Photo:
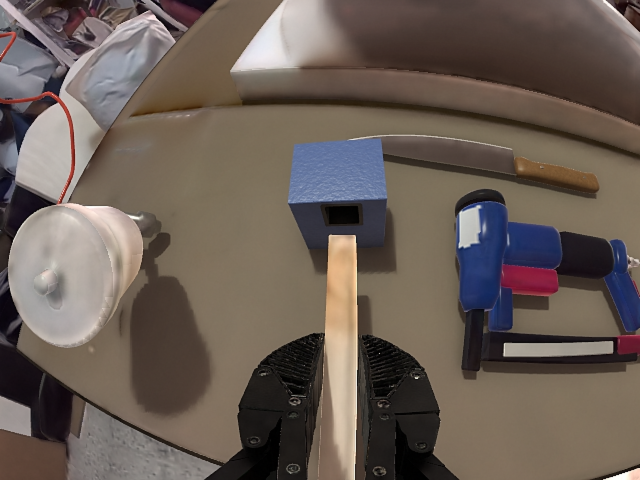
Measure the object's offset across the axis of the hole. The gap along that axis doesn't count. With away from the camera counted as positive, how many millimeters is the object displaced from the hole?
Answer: -6 mm
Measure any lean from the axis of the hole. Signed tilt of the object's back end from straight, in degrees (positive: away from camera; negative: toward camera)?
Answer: -8°
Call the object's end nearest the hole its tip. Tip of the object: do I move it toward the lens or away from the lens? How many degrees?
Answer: Toward the lens, 8°
